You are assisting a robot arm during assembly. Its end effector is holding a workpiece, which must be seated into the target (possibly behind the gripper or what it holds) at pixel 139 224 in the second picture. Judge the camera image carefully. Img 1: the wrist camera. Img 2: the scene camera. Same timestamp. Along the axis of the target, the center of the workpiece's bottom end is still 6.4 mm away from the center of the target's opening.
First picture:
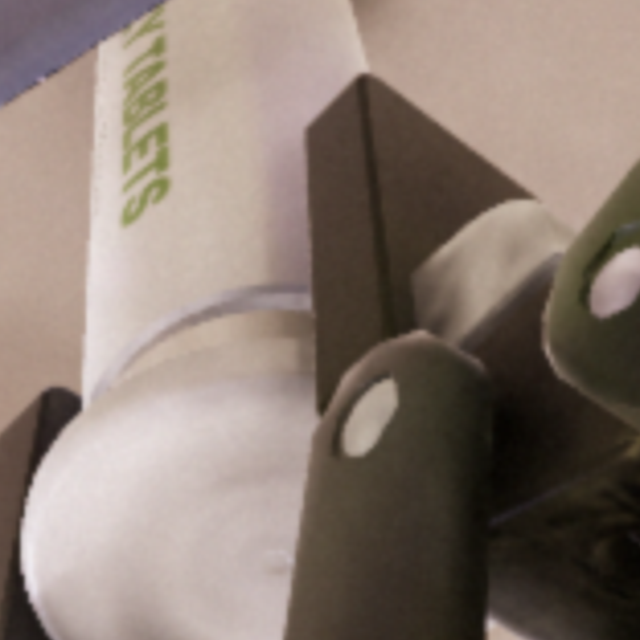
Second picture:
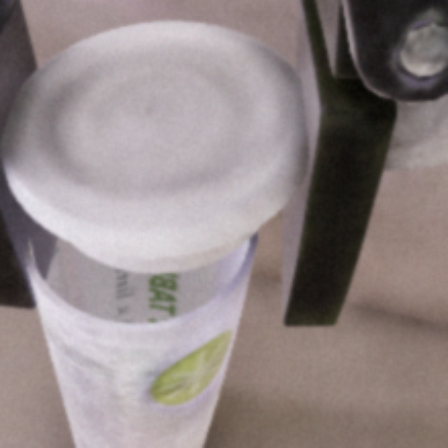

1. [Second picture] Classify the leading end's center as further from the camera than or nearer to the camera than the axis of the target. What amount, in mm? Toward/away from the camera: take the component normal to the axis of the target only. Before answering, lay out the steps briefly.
The second picture: leading end at (162, 178), target at (139, 224)
The first picture: leading end at (275, 456), target at (271, 437)
Let g be the gap along the axis, d the offset away from the second picture's camera, and s the offset to the right in the second picture
s ≈ 2.8 mm
In the second picture it looks 5.4 mm out along the axis: 0.59 g + 0.8 d - 0.02 s = 5.4
In the first picture it looks 1.4 mm out along the axis: 0.64 g - 0.47 d - 0.6 s = 1.4
Solving: g = 6.4 mm, d = 2.1 mm
Answer: further, 2.1 mm
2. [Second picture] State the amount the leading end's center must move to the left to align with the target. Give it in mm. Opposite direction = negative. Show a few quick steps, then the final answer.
Leading end at (162, 178), target at (139, 224)
Gap along the axis ≈ 6.4 mm
Pushed straight in, it lands at (162, 211)
Its miss has a component of 22.5 px to the right
Scale that way ≈ 7.92 px/mm
Offset = 22.5 / 7.92 = 2.8 mm
Answer: +2.8
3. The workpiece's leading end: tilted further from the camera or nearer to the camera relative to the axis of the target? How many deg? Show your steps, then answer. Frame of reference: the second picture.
Leading end at (162, 178)
10 mm back along its center line: (156, 115)
If it were straight, that would be at (161, 118)
The difference has a component of 2.9 px further from the camera
At about 6.48 px/mm, that's 2.9 / 6.48 = 0.4 mm
Its tail end leans asin(0.4 / 10) = 2° that way, so its leading end points nearer to the camera
Answer: nearer, 2°
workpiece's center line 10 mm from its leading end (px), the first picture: (276, 553)
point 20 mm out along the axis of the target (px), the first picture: (292, 626)
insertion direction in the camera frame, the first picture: [-0.16, -0.43, 0.89]
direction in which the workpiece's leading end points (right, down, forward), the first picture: [-0.09, -0.45, 0.89]
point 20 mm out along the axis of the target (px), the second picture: (134, 108)
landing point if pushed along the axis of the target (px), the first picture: (269, 402)
